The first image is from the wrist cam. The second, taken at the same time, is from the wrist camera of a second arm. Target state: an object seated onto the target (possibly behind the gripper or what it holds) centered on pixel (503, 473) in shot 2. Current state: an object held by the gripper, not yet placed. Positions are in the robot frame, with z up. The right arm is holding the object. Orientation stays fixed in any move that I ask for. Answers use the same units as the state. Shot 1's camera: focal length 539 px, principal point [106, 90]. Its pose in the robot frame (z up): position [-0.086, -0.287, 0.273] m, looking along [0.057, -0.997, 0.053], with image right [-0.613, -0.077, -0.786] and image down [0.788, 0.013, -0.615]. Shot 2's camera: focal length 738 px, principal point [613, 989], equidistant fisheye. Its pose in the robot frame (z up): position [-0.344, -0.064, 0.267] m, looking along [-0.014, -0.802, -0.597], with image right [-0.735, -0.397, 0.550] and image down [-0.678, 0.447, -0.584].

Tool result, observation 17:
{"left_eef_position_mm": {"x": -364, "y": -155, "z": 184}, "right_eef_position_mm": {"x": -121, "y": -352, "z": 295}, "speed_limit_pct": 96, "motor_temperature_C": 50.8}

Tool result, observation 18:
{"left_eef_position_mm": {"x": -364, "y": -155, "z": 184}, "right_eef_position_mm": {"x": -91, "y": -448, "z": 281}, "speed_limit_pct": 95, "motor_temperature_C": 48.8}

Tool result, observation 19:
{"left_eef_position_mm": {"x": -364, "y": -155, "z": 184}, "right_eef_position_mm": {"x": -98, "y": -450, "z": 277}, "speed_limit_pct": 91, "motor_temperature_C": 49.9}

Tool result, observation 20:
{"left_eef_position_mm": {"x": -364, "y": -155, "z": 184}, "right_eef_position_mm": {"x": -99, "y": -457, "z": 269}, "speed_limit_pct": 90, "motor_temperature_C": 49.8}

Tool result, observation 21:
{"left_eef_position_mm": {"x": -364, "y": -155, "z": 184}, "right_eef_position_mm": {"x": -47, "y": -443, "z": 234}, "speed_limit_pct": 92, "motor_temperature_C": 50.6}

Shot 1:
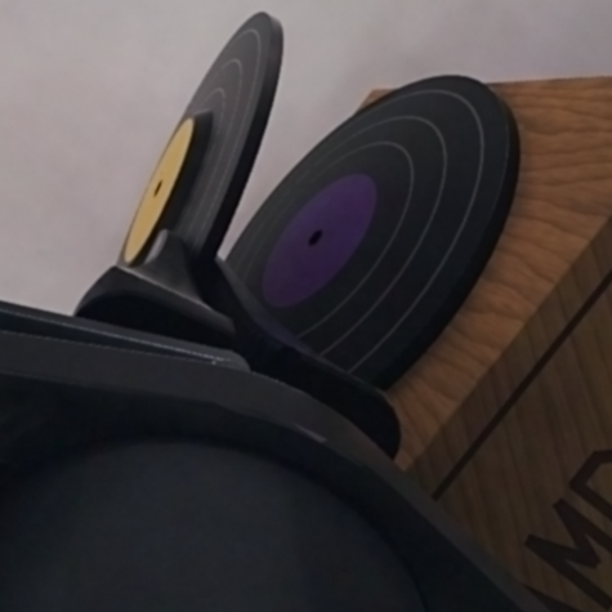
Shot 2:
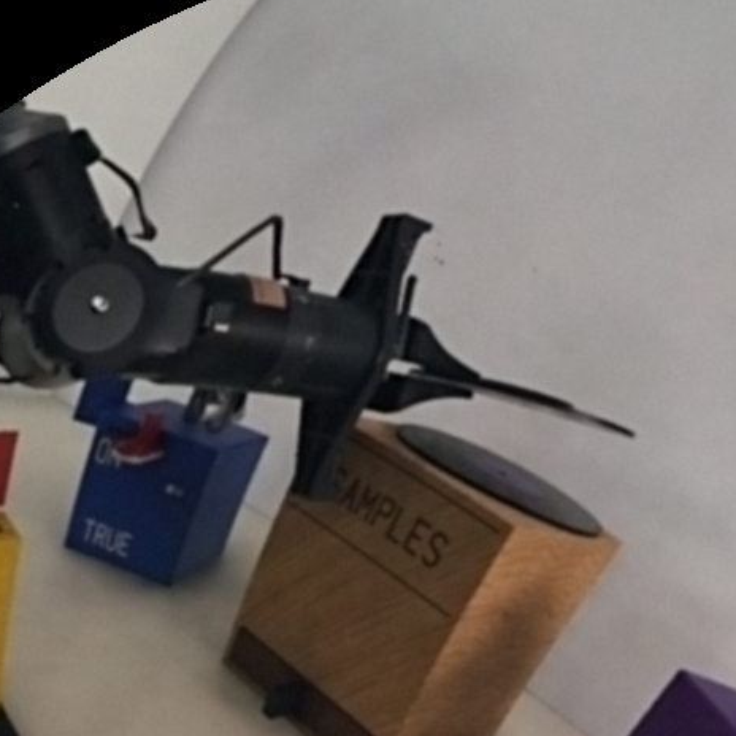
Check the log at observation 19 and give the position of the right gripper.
{"x": -98, "y": -450, "z": 277}
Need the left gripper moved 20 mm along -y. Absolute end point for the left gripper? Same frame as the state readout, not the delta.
{"x": -364, "y": -175, "z": 184}
